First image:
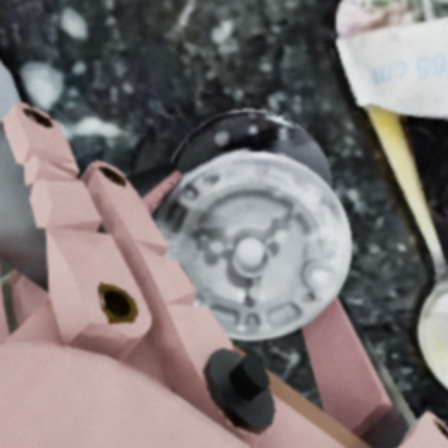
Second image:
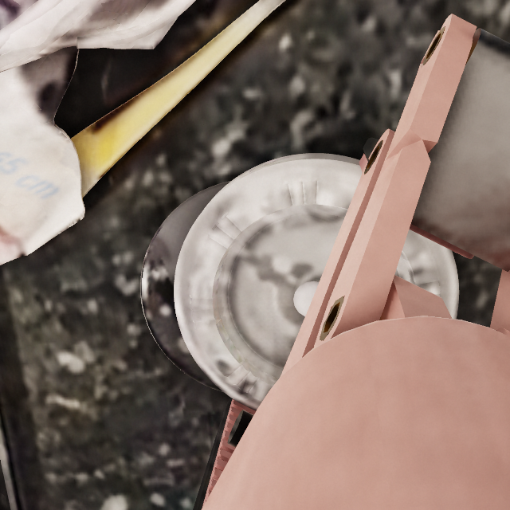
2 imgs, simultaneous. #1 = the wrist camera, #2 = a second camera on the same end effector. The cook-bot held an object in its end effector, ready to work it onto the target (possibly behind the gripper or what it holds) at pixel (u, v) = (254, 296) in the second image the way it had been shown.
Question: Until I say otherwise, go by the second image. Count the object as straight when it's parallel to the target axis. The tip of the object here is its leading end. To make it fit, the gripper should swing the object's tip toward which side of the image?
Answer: Left

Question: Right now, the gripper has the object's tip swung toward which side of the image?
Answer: Right

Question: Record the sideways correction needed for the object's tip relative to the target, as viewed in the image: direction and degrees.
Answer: Left, 4°

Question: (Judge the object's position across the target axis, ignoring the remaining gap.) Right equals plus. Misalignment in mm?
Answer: 17.7 mm

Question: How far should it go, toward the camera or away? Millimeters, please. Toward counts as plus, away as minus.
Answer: -3.8 mm

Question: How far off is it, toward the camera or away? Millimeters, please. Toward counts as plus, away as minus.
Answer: +3.8 mm

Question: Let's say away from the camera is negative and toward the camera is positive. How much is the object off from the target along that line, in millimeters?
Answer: +3.8 mm
